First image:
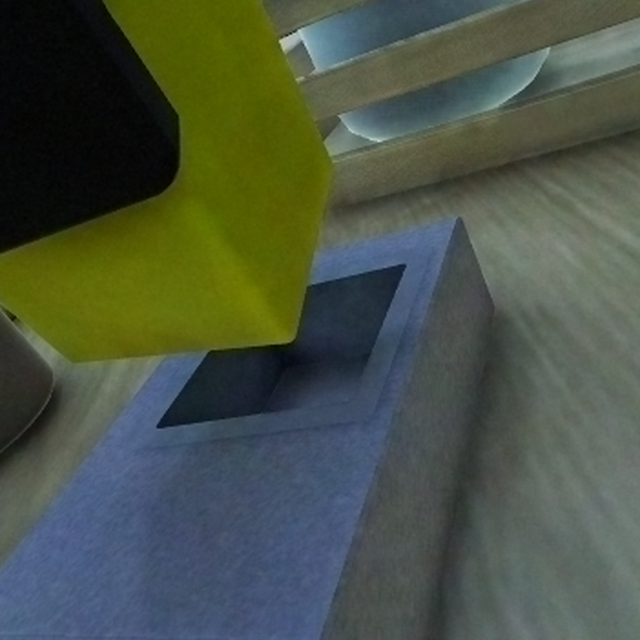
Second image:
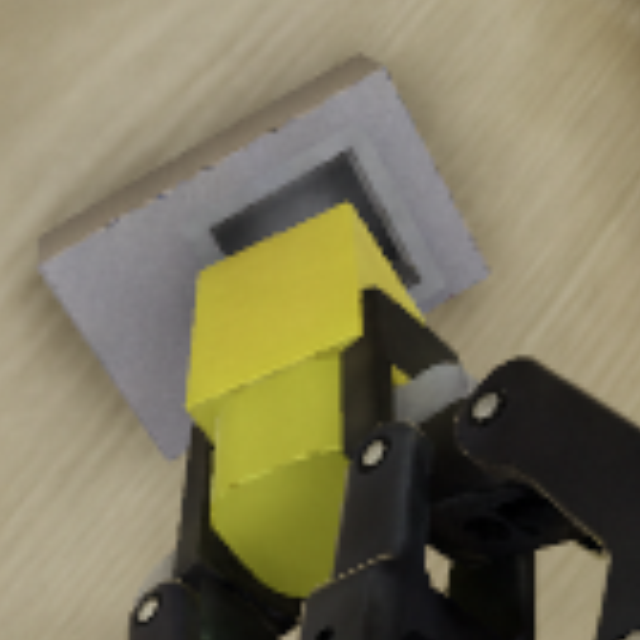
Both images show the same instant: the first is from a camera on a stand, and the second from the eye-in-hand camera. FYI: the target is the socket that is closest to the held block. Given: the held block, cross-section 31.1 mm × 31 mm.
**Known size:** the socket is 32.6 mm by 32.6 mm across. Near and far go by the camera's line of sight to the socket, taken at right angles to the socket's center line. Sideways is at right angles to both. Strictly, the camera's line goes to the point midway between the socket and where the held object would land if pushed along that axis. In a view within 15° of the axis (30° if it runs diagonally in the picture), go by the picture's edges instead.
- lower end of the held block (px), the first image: (208, 257)
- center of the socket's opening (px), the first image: (288, 341)
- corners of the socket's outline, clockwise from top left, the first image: (244, 300), (407, 262), (351, 400), (153, 429)
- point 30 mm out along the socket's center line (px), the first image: (183, 162)
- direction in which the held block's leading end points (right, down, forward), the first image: [0.27, 0.59, 0.76]
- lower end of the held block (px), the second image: (313, 299)
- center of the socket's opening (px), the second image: (317, 256)
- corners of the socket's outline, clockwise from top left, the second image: (205, 230), (351, 146), (423, 280), (284, 361)
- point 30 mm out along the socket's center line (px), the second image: (353, 306)
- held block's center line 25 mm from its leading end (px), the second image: (316, 386)
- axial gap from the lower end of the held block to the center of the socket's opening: 19 mm
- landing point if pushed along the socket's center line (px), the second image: (293, 268)
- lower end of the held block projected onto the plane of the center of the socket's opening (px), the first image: (273, 363)
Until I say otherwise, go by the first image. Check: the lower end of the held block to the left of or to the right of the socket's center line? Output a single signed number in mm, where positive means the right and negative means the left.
-4
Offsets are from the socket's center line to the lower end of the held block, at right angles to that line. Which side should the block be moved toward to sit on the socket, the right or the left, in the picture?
right
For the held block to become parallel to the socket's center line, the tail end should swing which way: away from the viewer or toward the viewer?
away
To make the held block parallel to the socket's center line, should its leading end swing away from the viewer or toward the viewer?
toward
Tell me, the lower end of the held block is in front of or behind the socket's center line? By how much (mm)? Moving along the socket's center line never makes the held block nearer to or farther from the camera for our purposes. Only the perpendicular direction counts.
4 mm in front
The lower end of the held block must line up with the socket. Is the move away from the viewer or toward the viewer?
away
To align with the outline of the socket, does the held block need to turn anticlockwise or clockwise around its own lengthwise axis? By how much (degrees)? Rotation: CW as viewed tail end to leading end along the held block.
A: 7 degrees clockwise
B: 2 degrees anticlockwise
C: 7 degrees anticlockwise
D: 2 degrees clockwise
D
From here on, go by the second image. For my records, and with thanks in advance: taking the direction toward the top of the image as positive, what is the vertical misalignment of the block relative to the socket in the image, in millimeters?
-2 mm
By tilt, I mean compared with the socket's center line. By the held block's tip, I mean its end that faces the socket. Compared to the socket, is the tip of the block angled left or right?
Right.
